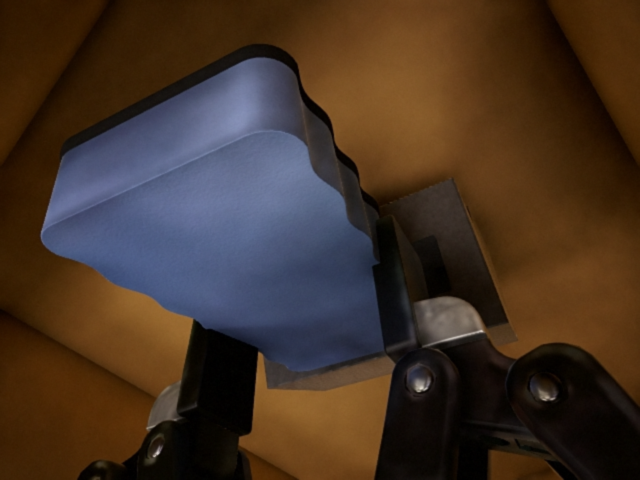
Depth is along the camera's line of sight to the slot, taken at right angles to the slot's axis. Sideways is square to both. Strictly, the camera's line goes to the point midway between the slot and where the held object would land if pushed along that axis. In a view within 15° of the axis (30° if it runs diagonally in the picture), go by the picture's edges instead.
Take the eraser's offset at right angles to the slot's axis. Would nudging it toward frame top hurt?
No

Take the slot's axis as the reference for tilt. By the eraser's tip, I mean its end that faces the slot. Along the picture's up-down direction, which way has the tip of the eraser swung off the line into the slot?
Downward

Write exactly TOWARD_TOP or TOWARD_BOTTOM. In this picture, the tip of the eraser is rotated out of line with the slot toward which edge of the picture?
TOWARD_BOTTOM

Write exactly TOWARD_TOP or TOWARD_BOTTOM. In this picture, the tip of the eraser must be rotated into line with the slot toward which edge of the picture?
TOWARD_TOP
